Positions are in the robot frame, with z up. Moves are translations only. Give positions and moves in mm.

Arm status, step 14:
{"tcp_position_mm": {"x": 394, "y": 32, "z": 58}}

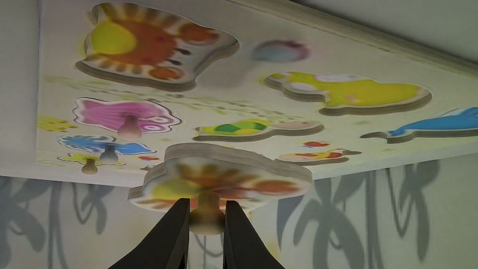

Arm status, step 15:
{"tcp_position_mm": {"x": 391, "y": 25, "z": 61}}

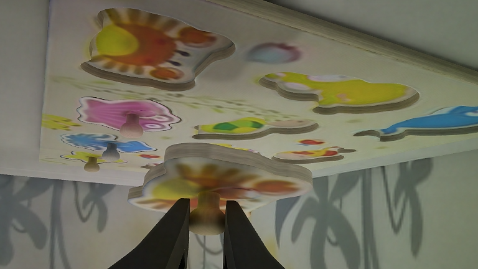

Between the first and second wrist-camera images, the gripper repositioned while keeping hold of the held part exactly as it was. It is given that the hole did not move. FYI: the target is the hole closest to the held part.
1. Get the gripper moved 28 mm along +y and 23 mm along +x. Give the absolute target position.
{"x": 414, "y": 53, "z": 61}
